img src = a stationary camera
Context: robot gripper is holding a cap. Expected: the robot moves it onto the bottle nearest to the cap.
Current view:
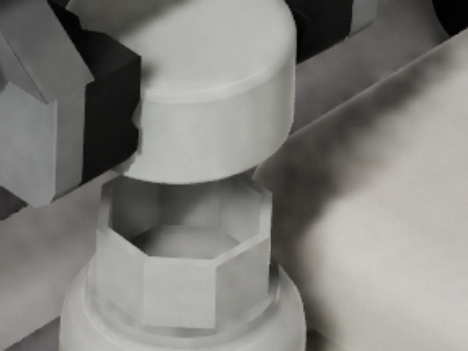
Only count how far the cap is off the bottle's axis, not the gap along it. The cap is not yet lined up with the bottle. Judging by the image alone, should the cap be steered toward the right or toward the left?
Toward the right
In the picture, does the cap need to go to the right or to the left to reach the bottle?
It needs to go to the right.
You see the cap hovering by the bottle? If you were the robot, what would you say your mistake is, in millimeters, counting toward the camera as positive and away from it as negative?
+5.4 mm
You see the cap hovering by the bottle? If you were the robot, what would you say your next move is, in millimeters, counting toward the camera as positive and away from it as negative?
-5.4 mm
